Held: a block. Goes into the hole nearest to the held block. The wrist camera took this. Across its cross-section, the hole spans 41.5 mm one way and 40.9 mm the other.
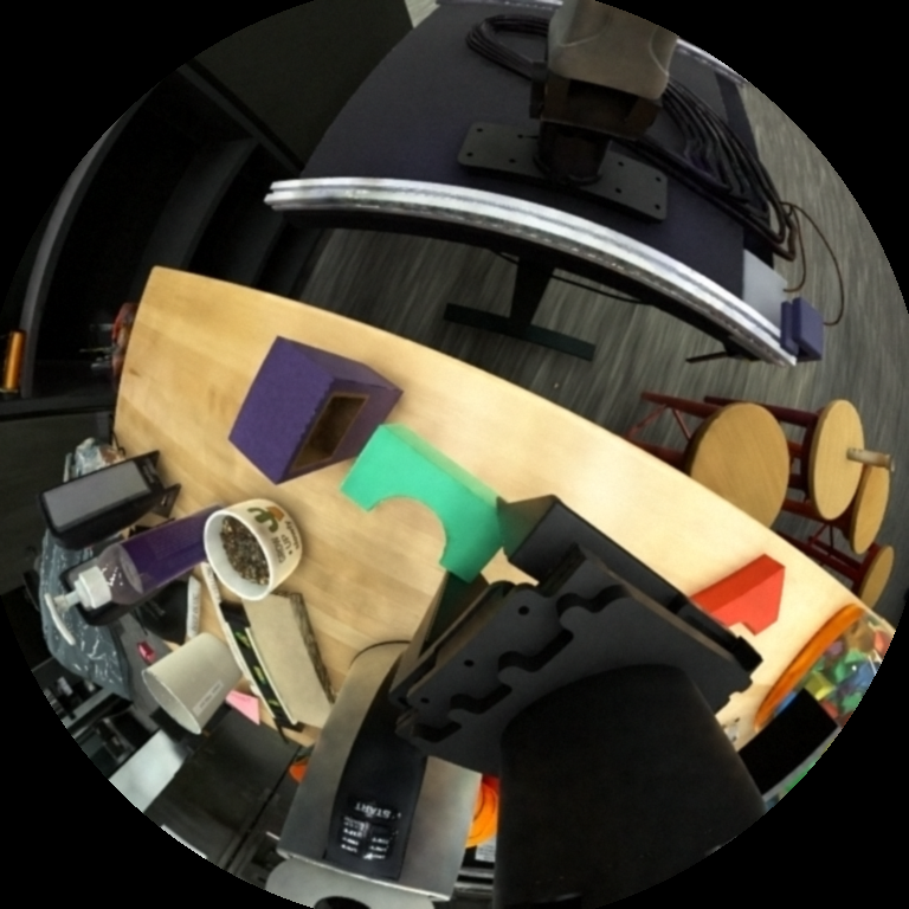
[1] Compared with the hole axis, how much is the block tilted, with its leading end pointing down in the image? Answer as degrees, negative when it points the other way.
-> -0.2

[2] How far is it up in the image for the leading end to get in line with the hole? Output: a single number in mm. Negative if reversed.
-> -3.4

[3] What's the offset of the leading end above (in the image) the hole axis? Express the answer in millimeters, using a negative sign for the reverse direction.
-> +3.4

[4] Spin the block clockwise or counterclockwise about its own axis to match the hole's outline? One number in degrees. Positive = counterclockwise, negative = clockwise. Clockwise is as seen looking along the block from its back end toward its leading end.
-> +1.4

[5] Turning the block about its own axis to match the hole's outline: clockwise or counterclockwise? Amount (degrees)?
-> counterclockwise, 1.4°

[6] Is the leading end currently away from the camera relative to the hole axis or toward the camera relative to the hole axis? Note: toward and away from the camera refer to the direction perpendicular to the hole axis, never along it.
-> toward

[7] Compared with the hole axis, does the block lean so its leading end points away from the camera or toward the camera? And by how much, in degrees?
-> away, 0.4°

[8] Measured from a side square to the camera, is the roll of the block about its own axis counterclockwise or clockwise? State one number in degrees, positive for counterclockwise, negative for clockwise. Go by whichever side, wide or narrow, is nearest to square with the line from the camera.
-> +17.1
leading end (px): (371, 453)
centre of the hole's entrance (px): (331, 430)
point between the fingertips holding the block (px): (486, 531)
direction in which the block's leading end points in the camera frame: [-0.81, -0.59, 0.02]
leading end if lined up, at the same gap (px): (368, 459)
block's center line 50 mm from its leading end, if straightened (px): (453, 513)
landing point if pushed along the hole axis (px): (333, 424)
